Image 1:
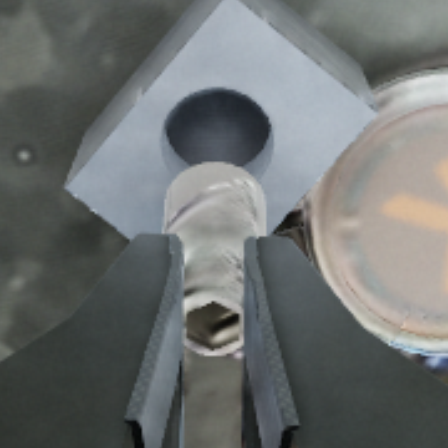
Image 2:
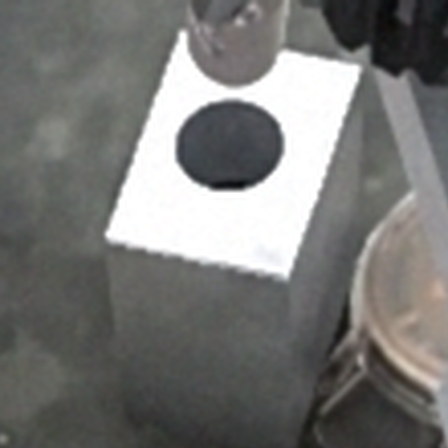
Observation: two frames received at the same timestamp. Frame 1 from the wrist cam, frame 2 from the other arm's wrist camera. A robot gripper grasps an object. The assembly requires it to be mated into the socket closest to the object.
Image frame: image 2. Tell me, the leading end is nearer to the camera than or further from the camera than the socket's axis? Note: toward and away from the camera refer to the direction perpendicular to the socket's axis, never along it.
nearer
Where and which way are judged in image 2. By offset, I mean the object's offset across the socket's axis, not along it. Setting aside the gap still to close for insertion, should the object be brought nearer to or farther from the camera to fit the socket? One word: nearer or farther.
farther
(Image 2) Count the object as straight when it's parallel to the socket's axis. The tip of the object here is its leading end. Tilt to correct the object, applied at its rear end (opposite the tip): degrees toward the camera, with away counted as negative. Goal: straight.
-15°
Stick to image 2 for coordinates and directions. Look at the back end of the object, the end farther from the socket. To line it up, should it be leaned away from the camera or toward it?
Away
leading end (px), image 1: (215, 202)
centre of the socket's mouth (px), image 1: (217, 143)
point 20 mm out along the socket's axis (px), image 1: (215, 182)
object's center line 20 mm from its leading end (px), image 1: (213, 299)
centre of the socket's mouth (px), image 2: (229, 145)
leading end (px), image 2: (233, 41)
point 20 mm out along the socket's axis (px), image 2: (224, 10)
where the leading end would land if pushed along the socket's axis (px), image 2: (238, 162)
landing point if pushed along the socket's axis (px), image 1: (216, 165)
